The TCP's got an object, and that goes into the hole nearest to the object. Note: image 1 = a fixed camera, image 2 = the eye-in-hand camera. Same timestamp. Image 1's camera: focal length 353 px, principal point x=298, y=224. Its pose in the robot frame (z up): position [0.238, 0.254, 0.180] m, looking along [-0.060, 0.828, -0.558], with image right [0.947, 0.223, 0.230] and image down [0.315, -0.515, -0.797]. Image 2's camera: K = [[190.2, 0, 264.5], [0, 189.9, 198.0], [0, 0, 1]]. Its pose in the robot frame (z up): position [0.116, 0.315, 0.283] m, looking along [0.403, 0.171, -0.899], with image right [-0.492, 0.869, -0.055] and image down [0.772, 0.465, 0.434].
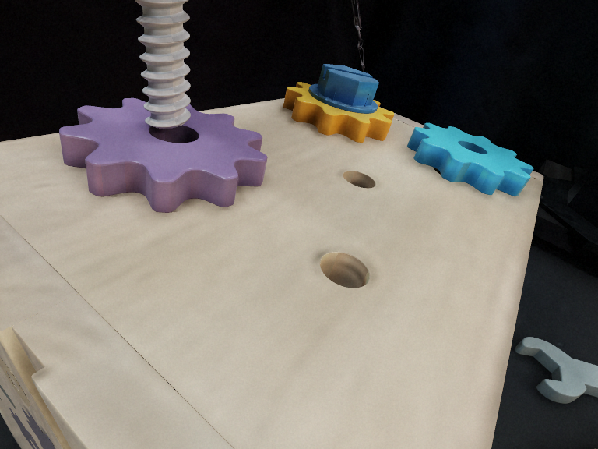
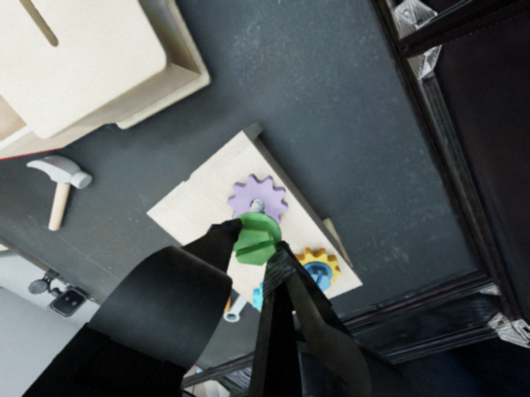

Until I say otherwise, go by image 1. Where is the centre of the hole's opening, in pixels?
x=174, y=132

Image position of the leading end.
x=166, y=123

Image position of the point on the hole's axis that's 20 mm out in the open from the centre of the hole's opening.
x=177, y=56

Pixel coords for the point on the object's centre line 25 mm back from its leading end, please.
x=161, y=20

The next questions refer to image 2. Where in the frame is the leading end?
x=258, y=204

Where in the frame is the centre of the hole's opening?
x=257, y=205

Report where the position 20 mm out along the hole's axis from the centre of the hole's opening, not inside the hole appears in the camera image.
x=255, y=218

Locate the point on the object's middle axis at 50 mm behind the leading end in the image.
x=253, y=238

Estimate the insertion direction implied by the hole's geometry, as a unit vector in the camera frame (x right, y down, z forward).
[0.06, -0.43, 0.90]

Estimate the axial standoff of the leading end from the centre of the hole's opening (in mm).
2.0 mm

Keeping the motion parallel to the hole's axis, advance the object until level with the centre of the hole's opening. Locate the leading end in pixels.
x=258, y=203

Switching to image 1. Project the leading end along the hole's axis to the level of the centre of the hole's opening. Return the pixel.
x=166, y=130

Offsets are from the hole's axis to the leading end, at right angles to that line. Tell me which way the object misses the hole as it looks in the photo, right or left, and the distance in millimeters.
Left, 2.2 millimeters

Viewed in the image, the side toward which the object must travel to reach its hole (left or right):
Right

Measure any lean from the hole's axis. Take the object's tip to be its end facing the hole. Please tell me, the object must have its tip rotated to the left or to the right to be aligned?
To the left.
